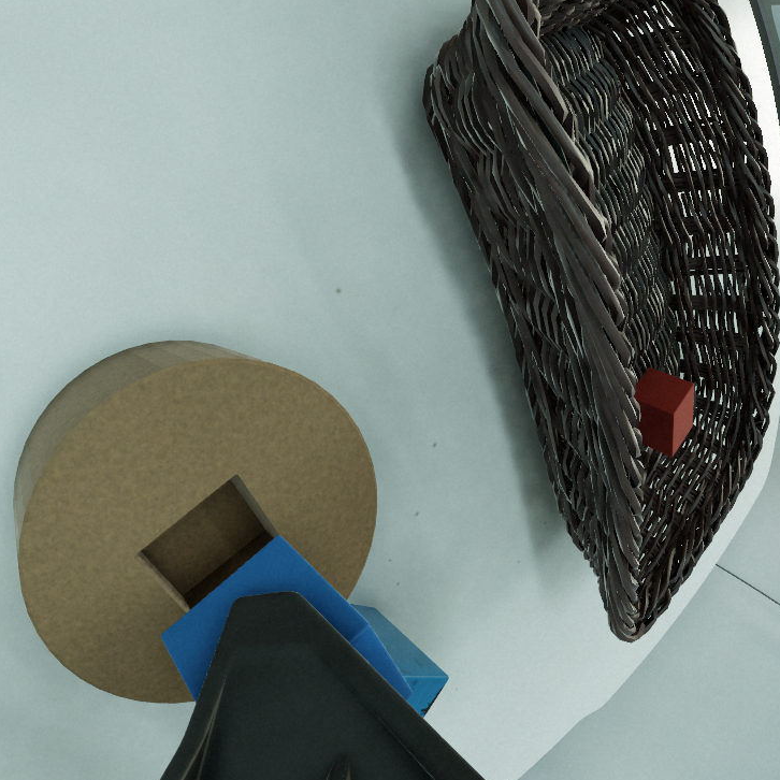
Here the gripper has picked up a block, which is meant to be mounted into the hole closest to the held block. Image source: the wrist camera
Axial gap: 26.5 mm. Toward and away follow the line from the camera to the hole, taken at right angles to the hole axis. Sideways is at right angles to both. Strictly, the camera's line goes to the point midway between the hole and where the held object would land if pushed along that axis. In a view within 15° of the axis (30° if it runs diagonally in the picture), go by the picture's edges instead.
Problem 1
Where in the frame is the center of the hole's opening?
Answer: (218, 556)

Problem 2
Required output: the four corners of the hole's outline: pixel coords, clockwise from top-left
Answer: (133, 556), (237, 473), (293, 556), (202, 630)

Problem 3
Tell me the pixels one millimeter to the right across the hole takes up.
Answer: 4.1

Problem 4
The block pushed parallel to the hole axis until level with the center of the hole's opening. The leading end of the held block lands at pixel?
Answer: (208, 561)

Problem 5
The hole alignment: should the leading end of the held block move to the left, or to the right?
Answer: right

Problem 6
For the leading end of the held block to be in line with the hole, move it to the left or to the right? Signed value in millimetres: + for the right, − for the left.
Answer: 2.6

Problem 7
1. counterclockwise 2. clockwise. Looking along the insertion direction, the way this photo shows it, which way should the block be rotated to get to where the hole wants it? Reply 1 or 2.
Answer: 2

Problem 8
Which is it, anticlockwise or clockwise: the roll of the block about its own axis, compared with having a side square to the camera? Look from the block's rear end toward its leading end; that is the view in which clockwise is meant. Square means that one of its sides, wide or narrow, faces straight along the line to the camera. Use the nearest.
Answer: anticlockwise

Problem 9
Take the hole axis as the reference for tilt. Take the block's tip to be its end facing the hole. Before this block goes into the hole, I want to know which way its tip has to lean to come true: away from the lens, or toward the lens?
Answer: Away from the lens

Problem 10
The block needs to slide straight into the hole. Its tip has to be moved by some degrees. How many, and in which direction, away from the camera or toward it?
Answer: 5 degrees, away from the camera.
